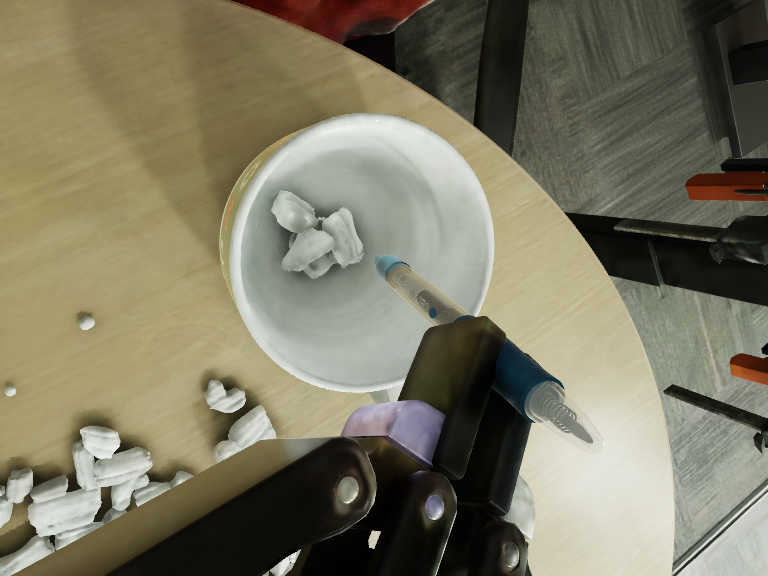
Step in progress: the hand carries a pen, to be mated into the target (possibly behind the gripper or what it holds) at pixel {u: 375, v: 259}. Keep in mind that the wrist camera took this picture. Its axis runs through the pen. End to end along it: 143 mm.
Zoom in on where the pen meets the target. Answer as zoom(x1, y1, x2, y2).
zoom(140, 0, 590, 450)
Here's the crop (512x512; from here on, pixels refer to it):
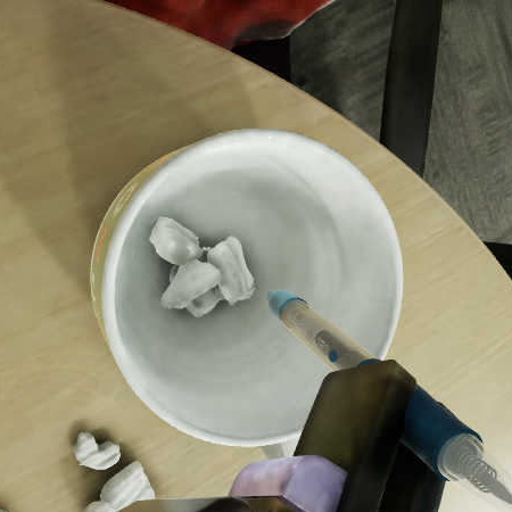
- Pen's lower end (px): (270, 296)
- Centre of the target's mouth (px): (268, 295)
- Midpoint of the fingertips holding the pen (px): (393, 395)
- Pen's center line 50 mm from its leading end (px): (316, 335)
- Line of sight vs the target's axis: 23 degrees
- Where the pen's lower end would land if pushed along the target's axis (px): (266, 294)
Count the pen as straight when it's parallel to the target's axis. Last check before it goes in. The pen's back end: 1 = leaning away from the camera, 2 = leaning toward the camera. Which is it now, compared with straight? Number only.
2
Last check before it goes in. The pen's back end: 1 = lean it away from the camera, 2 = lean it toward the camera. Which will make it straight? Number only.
1
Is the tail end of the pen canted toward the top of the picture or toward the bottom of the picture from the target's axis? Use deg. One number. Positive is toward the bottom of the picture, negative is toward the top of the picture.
7
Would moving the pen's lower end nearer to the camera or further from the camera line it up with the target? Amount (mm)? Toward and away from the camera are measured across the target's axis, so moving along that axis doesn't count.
Further, 0.9 mm
